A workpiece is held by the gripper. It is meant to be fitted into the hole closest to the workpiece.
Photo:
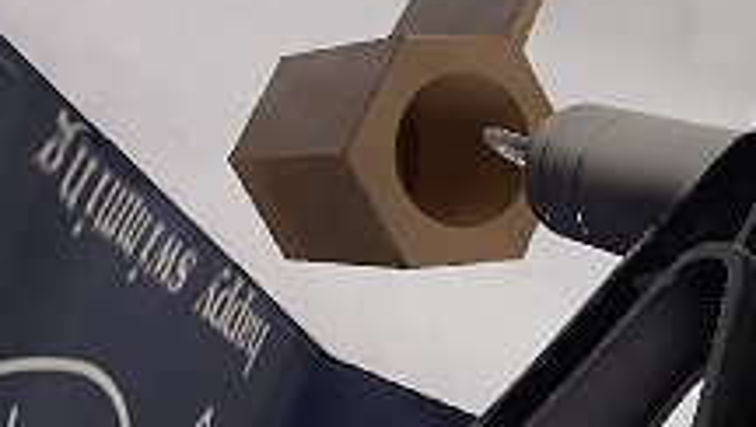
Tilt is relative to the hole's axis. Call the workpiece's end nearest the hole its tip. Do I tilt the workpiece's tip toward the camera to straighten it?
Yes.

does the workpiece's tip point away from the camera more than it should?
yes

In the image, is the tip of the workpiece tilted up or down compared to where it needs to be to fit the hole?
up

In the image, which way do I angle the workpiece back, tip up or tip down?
Tip down
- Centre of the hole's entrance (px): (465, 149)
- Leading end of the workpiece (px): (506, 151)
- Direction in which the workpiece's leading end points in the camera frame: [-0.55, -0.04, 0.83]
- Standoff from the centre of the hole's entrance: 10.1 mm
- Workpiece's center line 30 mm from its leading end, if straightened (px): (656, 144)
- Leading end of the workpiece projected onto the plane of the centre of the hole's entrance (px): (464, 153)
